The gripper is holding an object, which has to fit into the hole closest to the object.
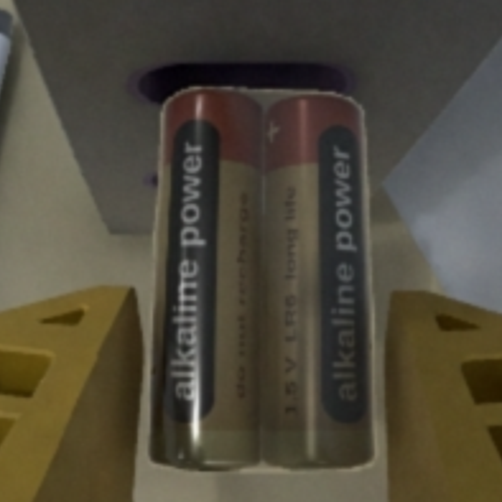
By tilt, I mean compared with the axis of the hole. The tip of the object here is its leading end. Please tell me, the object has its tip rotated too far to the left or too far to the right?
Too far to the right.
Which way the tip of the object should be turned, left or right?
It should be turned to the left.
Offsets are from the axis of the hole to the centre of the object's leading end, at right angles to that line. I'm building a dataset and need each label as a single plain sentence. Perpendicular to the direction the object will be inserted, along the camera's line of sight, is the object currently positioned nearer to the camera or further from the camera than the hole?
It is positioned nearer to the camera.
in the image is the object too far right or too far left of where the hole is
too far right
